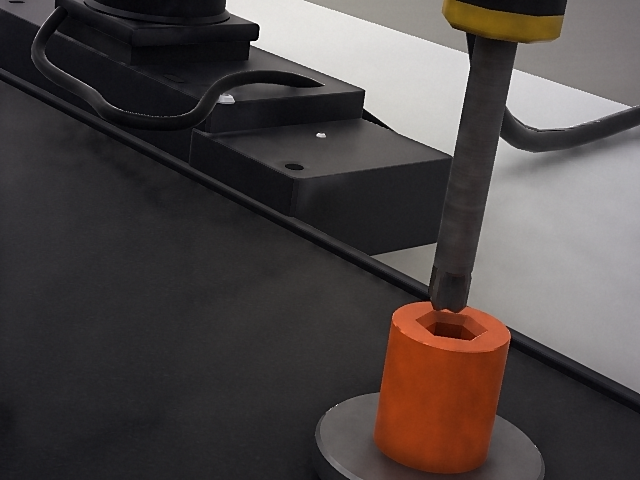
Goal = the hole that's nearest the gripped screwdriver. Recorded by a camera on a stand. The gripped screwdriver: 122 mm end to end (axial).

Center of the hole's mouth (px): [451, 325]
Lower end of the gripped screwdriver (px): [445, 307]
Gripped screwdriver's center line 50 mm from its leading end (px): [486, 95]
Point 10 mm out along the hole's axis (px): [458, 285]
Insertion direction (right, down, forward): [-0.13, 0.93, 0.34]
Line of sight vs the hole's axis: 67.3 deg
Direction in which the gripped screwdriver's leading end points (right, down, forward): [-0.15, 0.93, 0.33]
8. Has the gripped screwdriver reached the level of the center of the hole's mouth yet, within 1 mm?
No
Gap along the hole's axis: 6.5 mm
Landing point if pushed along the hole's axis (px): [440, 333]
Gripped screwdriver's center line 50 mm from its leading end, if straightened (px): [482, 95]
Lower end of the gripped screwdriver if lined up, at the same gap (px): [456, 299]
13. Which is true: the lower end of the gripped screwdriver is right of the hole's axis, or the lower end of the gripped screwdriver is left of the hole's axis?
Left
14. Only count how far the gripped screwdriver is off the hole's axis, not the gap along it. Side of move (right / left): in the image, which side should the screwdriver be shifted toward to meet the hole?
Right
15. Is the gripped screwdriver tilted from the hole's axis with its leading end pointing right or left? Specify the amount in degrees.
Left, 0.9 deg
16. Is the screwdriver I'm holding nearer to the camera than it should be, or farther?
It's nearer than it should be.
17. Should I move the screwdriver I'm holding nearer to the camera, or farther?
I should move it farther.
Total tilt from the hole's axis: 1.2 deg
